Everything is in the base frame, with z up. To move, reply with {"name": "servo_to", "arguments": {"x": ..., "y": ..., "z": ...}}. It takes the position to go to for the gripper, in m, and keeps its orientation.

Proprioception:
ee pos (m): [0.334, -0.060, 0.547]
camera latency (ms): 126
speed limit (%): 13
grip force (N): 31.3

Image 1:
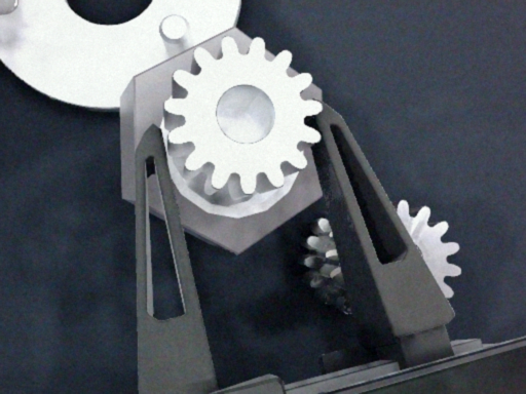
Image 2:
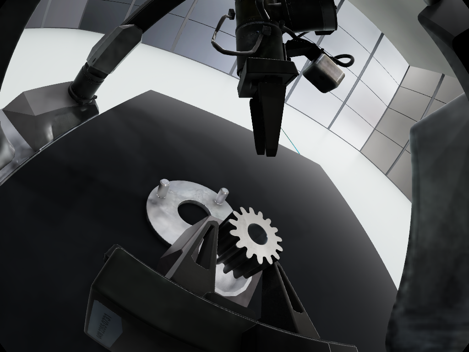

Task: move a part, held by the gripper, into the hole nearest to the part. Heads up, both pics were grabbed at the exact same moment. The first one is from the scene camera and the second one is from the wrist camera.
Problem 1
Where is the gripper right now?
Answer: [0.334, -0.060, 0.547]

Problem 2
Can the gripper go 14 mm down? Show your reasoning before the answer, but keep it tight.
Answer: Now at [0.334, -0.060, 0.547]
Move by [0.000, 0.000, -0.014]
x: 0.334 + 0.000 = 0.334
y: -0.060 + 0.000 = -0.060
z: 0.547 - 0.014 = 0.533
So: {"name": "servo_to", "arguments": {"x": 0.334, "y": -0.060, "z": 0.533}}
